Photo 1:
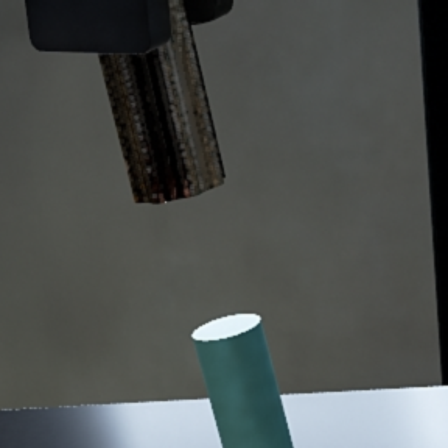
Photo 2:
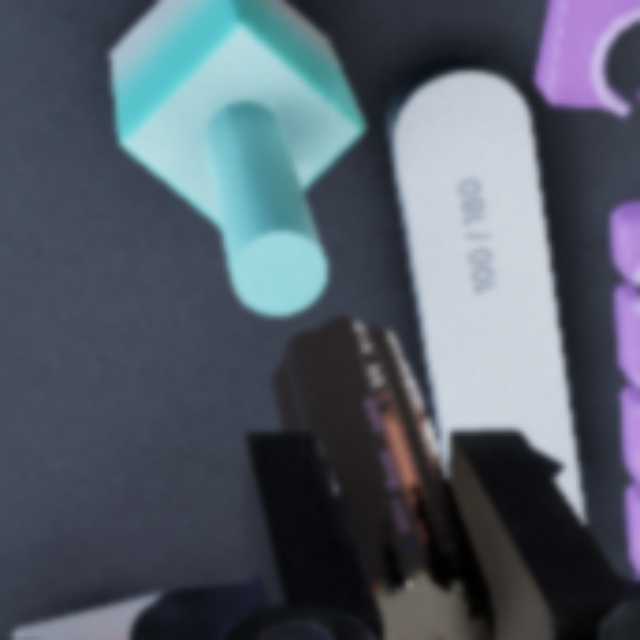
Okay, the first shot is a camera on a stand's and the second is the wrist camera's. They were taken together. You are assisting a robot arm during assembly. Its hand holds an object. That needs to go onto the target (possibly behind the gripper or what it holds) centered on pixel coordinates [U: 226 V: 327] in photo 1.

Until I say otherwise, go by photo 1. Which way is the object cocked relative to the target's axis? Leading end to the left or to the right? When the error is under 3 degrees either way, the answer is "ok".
ok
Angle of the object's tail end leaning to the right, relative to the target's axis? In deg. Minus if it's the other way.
1
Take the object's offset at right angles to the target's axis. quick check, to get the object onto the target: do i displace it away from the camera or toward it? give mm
away from the camera, 3 mm
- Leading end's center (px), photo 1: (180, 189)
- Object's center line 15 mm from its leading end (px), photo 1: (158, 96)
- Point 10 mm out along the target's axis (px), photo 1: (211, 270)
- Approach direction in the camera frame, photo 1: [0.25, 0.90, 0.35]
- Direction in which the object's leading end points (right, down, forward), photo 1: [0.22, 0.91, 0.36]
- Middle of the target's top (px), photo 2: (279, 274)
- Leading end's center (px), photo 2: (341, 378)
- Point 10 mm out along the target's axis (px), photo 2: (290, 314)
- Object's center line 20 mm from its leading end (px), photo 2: (372, 482)
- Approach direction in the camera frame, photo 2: [-0.01, -0.36, 0.93]
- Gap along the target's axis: 0.025 m
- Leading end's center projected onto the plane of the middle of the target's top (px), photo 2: (308, 269)
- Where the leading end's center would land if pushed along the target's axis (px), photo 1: (219, 334)
